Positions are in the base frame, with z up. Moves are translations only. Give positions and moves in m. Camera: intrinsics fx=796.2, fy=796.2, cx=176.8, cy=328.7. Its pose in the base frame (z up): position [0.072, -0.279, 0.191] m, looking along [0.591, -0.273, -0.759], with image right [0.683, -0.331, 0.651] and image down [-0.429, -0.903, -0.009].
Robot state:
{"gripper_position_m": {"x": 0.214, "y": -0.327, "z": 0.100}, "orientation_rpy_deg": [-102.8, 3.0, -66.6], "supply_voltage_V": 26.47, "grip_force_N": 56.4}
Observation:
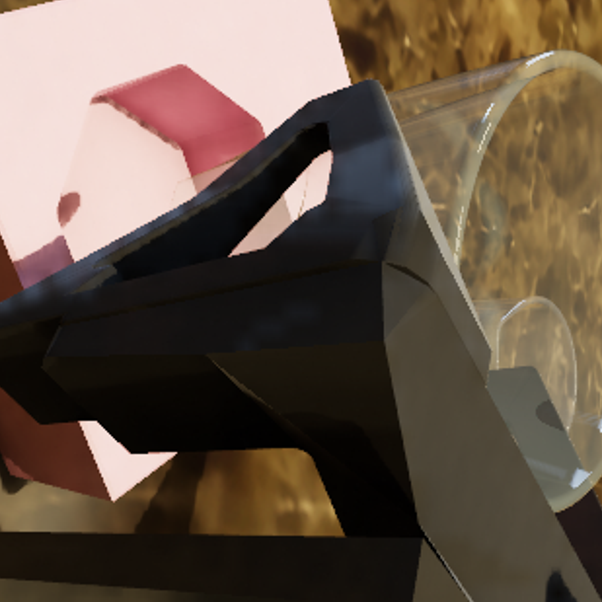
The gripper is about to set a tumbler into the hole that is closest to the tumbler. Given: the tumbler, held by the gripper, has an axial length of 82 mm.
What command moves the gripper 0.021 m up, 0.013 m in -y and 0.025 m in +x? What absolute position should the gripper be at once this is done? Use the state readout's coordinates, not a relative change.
{"x": 0.239, "y": -0.340, "z": 0.121}
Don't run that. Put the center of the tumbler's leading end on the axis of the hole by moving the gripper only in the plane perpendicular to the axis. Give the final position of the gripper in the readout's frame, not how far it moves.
{"x": 0.207, "y": -0.308, "z": 0.100}
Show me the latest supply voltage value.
26.47 V
